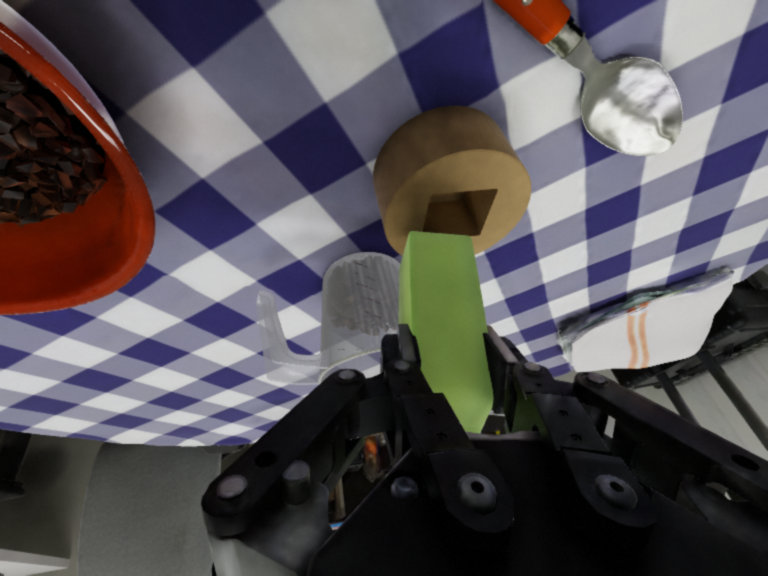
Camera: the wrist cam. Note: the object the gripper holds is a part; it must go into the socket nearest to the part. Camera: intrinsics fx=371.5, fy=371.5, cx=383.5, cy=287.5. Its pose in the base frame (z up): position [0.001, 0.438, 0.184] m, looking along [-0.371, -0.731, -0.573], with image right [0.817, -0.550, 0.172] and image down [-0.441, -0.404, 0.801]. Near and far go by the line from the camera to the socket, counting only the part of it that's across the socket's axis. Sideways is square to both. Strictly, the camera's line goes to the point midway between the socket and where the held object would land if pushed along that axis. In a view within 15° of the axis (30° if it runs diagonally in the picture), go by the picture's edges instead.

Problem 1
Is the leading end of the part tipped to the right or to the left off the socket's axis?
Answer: Right
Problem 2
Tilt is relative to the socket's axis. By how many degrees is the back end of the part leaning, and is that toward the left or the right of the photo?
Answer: 10°, toward the left.
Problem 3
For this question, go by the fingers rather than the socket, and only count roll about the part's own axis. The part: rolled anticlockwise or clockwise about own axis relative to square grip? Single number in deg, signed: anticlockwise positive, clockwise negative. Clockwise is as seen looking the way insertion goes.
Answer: -5
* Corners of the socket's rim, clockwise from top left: (429, 194), (498, 188), (481, 235), (420, 241)
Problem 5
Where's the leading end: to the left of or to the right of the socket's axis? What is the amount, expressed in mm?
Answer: 18.3 mm left
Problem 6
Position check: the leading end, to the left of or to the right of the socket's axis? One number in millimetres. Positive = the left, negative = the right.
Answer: 18.3
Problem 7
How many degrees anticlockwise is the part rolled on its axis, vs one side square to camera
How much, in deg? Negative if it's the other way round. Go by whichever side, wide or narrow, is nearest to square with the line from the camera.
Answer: -17
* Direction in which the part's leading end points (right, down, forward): [0.00, -0.83, 0.56]
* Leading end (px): (433, 250)
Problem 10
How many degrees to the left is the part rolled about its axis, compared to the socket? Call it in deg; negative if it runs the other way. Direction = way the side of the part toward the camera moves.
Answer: -5
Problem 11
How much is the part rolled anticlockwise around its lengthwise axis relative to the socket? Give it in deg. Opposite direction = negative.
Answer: -5
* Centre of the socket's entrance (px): (457, 216)
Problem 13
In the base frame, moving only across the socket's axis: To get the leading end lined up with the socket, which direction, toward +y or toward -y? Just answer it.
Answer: -y
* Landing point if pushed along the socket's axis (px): (424, 224)
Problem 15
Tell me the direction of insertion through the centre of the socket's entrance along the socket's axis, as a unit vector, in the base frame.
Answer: [0.00, 0.00, -1.00]
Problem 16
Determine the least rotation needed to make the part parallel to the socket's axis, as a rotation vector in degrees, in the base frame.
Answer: [4, 9, 0]
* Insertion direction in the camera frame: [-0.17, -0.80, 0.57]
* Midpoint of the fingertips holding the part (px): (441, 344)
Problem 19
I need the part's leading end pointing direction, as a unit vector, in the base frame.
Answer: [0.16, -0.07, -0.98]
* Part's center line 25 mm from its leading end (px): (436, 289)
